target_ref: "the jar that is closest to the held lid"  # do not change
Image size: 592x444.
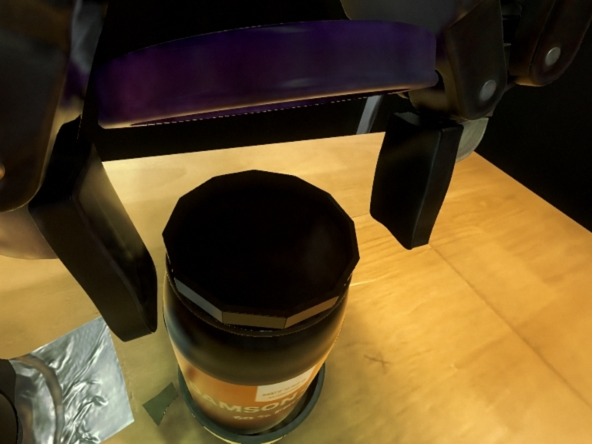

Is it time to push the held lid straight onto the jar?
Not yet. Tilt the held lid's tail end 15 deg to the right and 25 deg toward the viewer, pivoting on its lower end. Shift the held lid 2.0 mm to the right and 1.5 mm toward the viewer. Then slide it straight on.
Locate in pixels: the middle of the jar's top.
[266, 227]
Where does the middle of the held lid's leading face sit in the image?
[272, 108]
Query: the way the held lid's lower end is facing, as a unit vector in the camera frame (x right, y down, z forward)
[0.12, 0.93, 0.36]
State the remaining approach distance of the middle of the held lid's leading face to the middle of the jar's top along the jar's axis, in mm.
37.5 mm
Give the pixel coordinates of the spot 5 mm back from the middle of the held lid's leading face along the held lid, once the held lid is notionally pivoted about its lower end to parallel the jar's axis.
[274, 85]
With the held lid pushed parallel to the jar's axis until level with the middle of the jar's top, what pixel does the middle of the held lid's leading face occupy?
[260, 223]
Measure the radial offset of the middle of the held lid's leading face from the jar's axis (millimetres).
2.5
